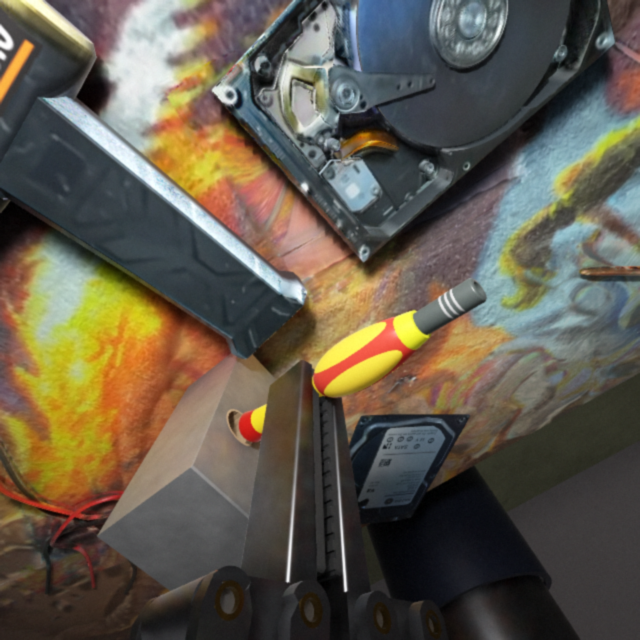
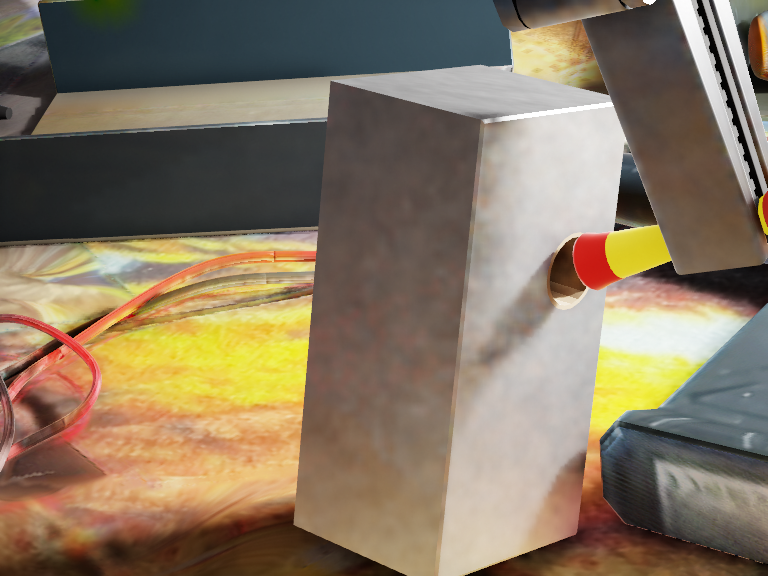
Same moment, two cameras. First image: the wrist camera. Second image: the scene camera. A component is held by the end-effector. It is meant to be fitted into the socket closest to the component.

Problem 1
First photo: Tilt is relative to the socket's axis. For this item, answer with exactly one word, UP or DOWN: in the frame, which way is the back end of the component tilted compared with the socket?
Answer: DOWN
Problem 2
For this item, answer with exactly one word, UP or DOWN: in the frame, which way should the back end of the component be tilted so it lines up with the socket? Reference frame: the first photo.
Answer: UP
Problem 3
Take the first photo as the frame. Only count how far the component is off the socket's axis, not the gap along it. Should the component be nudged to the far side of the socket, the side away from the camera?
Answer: Yes
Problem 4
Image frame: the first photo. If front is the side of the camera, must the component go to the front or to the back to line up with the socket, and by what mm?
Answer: To the back, 2 mm.
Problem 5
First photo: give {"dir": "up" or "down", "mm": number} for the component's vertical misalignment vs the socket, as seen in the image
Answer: {"dir": "down", "mm": 3}
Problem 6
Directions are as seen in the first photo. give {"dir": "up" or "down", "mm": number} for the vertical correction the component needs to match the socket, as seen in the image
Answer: {"dir": "up", "mm": 3}
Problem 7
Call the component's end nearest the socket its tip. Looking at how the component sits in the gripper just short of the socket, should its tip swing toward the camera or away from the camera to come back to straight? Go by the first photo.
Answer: Its tip should swing 26° toward the camera.
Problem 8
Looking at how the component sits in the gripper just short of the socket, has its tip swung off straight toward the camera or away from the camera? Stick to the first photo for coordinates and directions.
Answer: Its tip has swung 26° away from the camera.
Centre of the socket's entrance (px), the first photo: [241, 427]
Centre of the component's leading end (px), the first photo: [250, 427]
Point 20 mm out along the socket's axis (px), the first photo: [276, 401]
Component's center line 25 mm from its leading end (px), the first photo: [284, 407]
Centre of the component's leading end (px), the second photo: [585, 263]
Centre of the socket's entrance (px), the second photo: [571, 271]
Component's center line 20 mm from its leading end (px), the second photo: [659, 243]
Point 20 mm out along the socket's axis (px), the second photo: [641, 292]
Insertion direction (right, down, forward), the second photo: [-0.73, -0.25, 0.63]
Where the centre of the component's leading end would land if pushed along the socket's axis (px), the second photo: [569, 258]
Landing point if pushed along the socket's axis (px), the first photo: [242, 433]
